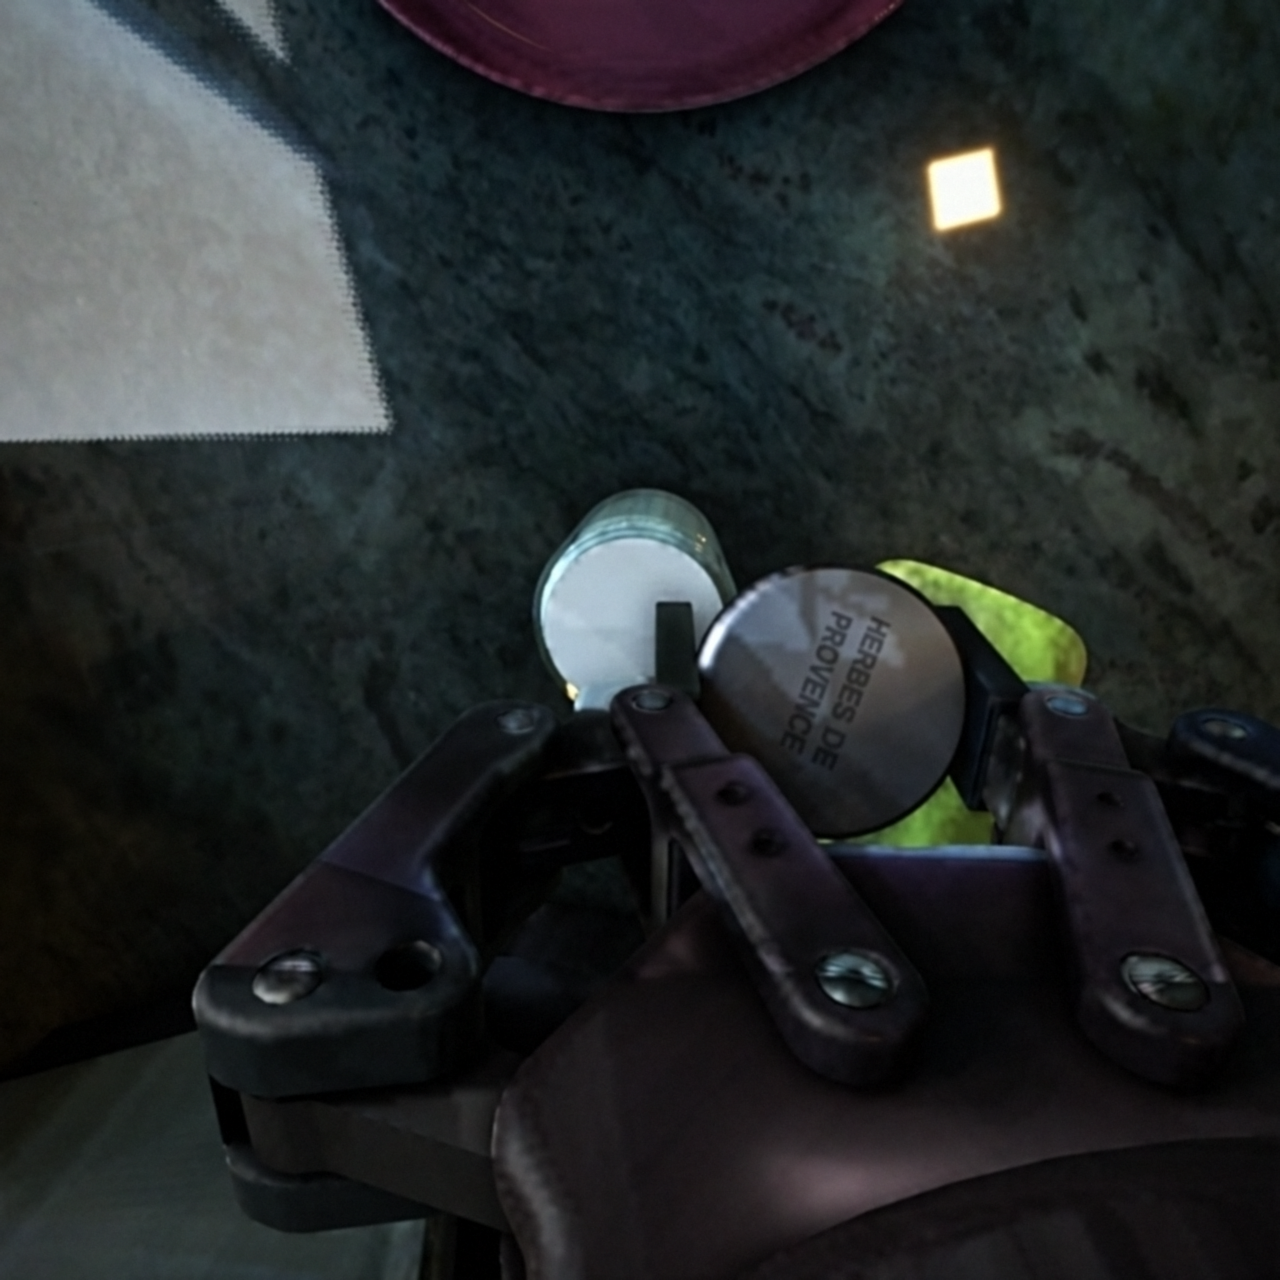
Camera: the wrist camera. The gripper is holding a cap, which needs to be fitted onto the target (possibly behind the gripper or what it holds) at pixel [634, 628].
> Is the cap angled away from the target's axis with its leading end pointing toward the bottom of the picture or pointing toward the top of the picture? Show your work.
Leading end at (817, 693)
10 mm back along its center line: (827, 697)
If it were straight, that would be at (827, 711)
The difference has a component of 12.9 px toward the top of the picture
At about 5.85 px/mm, that's 12.9 / 5.85 = 2.2 mm
Its back end leans asin(2.2 / 10) = 13° that way, so its leading end points toward the bottom of the picture
=> down
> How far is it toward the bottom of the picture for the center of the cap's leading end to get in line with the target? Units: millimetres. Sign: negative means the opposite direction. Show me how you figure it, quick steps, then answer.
Leading end at (817, 693), target at (634, 628)
Gap along the axis ≈ 25.9 mm
Pushed straight on, it lands at (795, 656)
Its miss has a component of 27.0 px toward the bottom of the picture
Scale that way ≈ 4.79 px/mm
Offset = 27.0 / 4.79 = 5.6 mm
=> -5.6
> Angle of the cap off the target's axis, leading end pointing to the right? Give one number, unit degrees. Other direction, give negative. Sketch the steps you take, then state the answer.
Leading end at (817, 693)
10 mm back along its center line: (827, 697)
If it were straight, that would be at (827, 711)
The difference has a component of 0.1 px to the right
At about 6.15 px/mm, that's 0.1 / 6.15 = 0.0 mm
Its back end leans asin(0.0 / 10) = 0° that way
=> 0
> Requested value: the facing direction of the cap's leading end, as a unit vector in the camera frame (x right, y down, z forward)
[0.02, -0.01, 1.00]
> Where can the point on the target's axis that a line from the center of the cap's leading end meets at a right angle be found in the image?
(629, 660)
